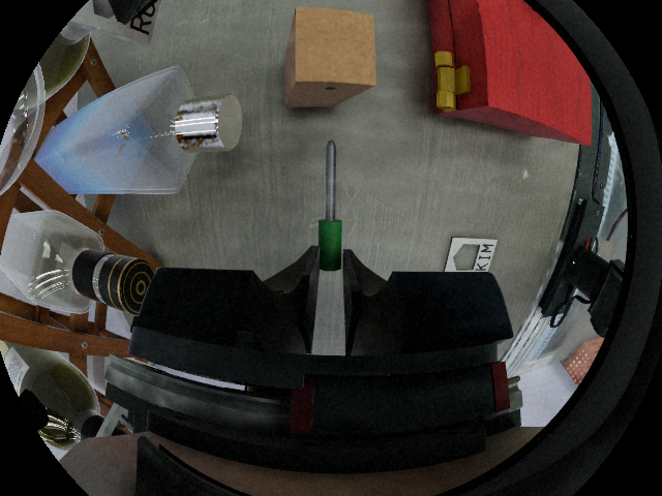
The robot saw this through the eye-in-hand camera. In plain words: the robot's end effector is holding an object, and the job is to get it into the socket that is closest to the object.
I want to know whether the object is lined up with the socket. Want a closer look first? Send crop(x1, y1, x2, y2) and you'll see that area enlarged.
crop(230, 50, 390, 210)
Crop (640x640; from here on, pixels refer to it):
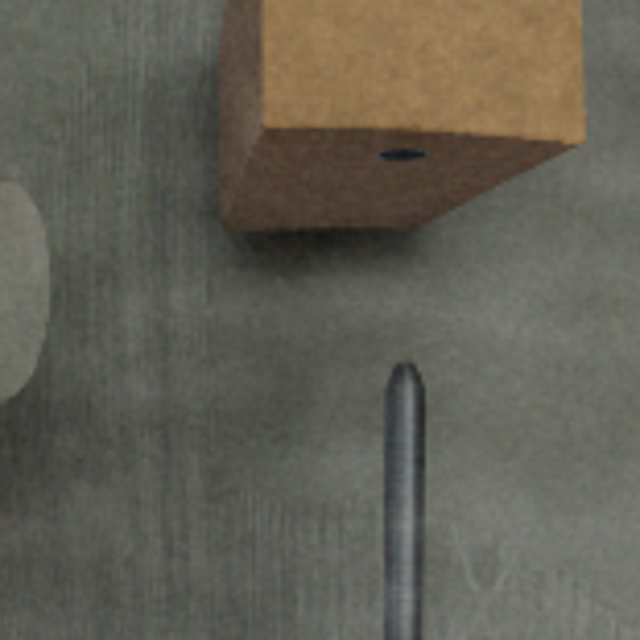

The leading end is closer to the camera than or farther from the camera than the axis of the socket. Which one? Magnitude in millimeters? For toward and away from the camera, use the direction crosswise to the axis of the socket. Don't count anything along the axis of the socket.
Can't tell exactly from this view: probably between 4.0 mm closer and 8.0 mm farther. I'd look again from closer, or from another side.

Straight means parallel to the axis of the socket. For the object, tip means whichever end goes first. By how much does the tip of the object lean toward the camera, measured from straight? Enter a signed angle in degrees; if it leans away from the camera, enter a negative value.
-11°

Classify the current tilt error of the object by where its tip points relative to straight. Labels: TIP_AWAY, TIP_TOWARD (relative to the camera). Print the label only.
TIP_AWAY

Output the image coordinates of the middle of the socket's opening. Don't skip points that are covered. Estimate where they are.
[402, 155]

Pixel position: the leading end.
[405, 363]

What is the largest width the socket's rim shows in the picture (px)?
48 px

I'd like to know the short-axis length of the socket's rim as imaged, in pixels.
10 px

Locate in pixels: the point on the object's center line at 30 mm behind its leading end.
[403, 561]

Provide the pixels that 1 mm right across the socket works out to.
6.9

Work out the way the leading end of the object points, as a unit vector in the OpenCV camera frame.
[0.01, -0.97, -0.25]

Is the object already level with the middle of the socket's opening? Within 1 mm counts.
No

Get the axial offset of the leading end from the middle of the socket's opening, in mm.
32.2 mm

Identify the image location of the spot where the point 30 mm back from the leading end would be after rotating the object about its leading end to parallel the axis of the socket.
[408, 558]

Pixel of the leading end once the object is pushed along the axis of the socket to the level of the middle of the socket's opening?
[402, 155]
